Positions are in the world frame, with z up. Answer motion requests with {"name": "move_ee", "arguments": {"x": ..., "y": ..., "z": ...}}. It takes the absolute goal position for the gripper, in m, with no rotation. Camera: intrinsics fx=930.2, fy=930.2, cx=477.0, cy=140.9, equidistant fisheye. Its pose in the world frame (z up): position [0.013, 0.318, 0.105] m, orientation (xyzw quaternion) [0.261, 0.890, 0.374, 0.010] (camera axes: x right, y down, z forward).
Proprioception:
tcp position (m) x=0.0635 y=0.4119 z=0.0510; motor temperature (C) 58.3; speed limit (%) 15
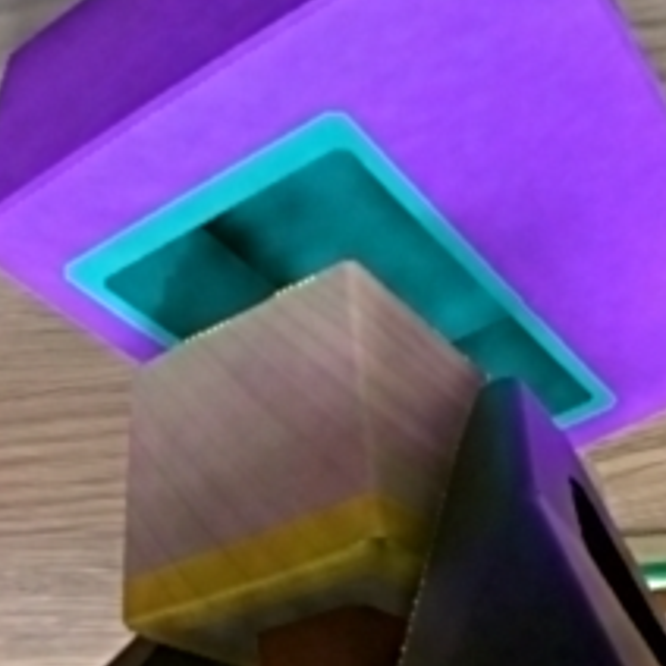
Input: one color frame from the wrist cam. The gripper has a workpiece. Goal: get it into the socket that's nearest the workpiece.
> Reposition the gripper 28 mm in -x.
{"name": "move_ee", "arguments": {"x": 0.0355, "y": 0.4119, "z": 0.0510}}
